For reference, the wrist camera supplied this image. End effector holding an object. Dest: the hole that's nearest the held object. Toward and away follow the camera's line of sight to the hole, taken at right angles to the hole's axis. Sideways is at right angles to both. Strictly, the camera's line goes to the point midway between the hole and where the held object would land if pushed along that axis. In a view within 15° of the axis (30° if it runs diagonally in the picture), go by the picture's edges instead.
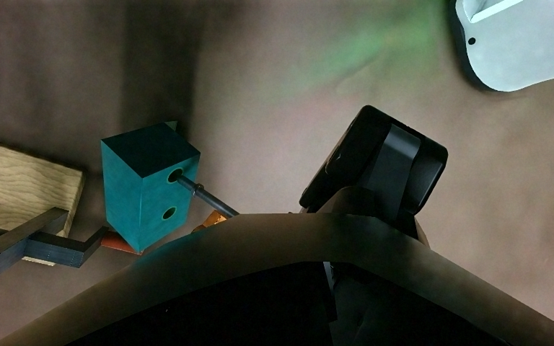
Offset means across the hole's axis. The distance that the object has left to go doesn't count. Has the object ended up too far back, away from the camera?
Yes

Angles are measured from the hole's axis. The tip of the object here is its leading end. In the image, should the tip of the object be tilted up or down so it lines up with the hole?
up

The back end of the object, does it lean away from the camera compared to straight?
No
